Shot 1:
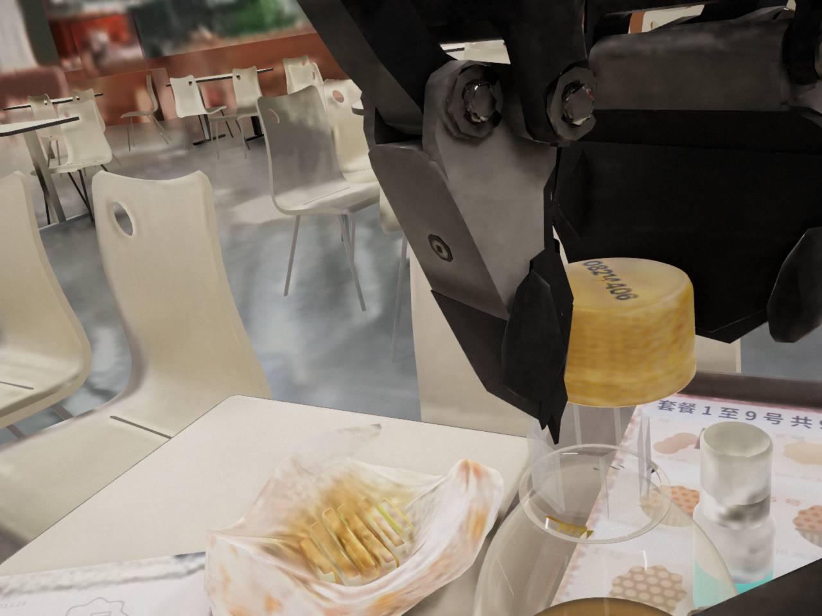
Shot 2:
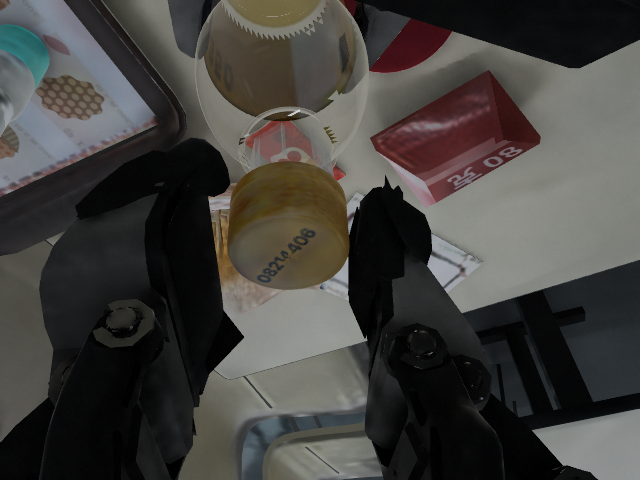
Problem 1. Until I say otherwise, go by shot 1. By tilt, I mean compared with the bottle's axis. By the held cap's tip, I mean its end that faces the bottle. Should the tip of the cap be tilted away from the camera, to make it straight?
Yes

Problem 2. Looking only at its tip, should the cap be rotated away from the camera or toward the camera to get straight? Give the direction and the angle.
Away from the camera, 3°

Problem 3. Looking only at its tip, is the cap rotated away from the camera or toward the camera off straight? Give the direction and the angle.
Toward the camera, 3°

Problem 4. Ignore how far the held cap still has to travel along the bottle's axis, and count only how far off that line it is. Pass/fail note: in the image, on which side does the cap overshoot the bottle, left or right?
Right

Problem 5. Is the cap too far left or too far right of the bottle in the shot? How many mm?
Right, 4.8 mm

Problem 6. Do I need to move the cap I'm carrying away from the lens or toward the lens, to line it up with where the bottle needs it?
I need to move it away from the lens.

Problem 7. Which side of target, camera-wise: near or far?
Near.

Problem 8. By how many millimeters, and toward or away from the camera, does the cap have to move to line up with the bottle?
2.4 mm away from the camera.
